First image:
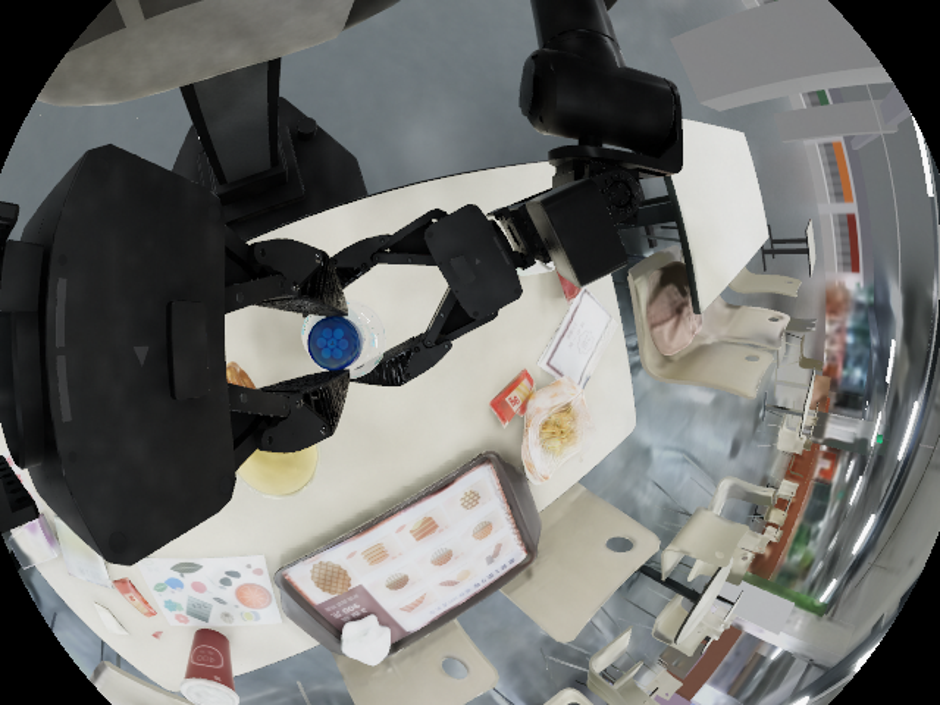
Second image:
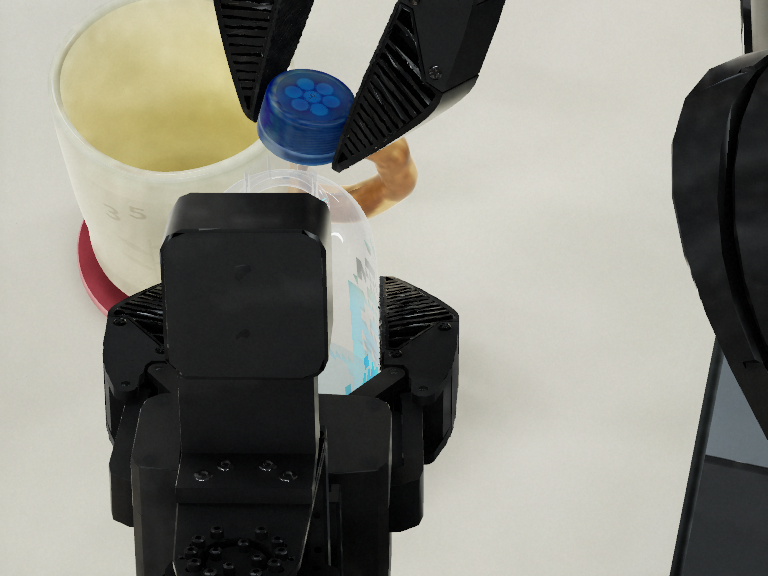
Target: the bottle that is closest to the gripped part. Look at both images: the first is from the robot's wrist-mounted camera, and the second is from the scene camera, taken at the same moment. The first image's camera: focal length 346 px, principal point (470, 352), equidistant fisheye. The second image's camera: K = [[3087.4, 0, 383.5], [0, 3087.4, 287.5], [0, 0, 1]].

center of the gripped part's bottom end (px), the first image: (337, 343)
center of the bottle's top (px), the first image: (355, 342)
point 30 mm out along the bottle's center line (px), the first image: (364, 344)
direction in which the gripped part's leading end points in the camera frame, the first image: [-0.19, -0.04, 0.98]
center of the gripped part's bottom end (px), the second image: (302, 134)
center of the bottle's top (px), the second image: (279, 184)
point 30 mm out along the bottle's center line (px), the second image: (275, 129)
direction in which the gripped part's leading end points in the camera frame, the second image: [-0.20, 0.71, 0.67]
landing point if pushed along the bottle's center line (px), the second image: (304, 158)
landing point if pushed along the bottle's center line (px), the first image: (335, 341)

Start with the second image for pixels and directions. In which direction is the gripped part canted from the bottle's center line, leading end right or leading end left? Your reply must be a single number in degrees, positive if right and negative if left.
-13

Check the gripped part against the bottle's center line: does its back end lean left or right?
right

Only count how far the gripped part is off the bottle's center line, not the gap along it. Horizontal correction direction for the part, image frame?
left

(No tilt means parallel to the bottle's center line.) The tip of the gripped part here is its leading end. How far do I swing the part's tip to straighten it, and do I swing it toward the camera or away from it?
12°, away from the camera

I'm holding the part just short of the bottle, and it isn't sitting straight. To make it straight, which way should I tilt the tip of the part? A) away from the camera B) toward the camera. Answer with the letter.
A

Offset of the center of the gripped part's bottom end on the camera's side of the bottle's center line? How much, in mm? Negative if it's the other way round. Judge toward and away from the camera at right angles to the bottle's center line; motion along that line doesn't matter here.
-9.8

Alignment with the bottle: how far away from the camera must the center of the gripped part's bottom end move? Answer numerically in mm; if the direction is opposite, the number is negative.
-9.8

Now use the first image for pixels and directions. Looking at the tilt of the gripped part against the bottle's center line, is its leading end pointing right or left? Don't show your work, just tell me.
right
